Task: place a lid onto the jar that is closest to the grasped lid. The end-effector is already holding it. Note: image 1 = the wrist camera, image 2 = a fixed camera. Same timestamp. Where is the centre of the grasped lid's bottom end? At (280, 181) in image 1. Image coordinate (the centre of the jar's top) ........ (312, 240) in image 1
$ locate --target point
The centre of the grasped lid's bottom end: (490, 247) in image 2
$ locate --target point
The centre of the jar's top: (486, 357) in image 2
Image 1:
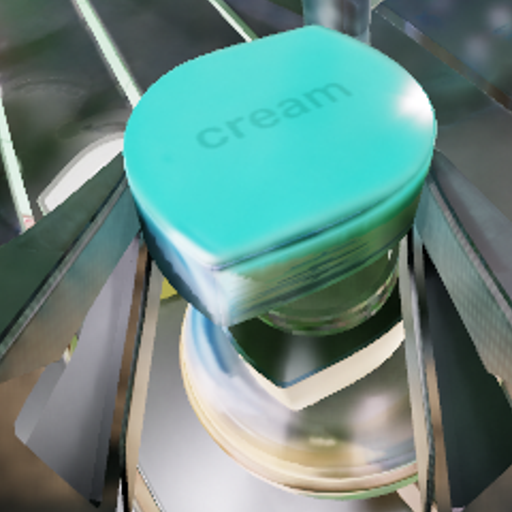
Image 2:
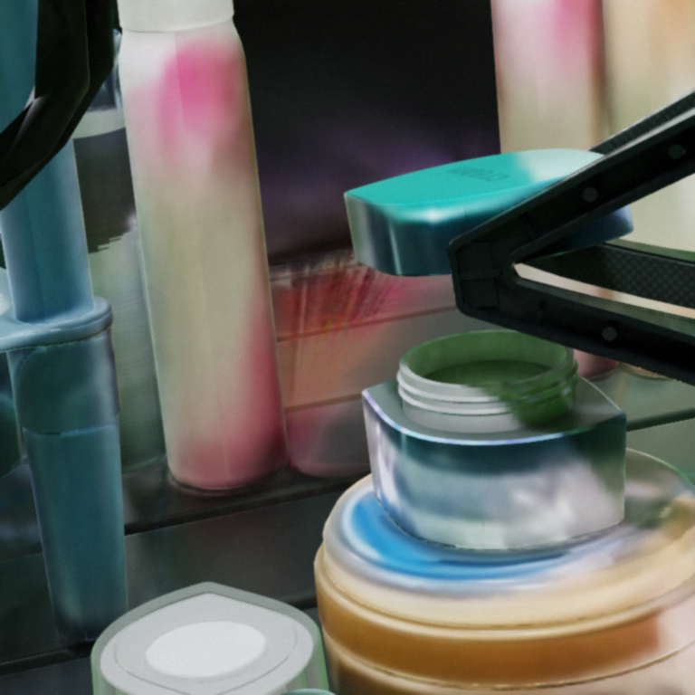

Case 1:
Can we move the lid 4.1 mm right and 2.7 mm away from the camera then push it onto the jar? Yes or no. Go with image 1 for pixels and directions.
No. Tilt the lid's top 6 deg left and 7 deg towards the camera, pivoting on its bottom. Then make that move, and push it straight on.
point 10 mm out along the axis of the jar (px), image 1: (308, 213)
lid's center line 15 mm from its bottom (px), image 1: (279, 113)
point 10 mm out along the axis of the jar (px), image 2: (483, 310)
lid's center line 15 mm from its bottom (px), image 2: (477, 173)
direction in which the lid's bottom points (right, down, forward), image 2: [0.19, 0.96, 0.20]
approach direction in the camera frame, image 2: [0.08, 0.94, 0.32]
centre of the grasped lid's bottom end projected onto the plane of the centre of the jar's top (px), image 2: (498, 363)
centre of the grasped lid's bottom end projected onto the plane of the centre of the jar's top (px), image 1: (294, 253)
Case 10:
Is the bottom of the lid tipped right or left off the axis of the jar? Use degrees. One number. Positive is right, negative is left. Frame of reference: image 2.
6
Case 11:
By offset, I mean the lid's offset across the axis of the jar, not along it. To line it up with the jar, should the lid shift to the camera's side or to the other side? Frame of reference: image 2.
the other side
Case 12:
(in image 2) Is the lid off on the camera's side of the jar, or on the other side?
the camera's side
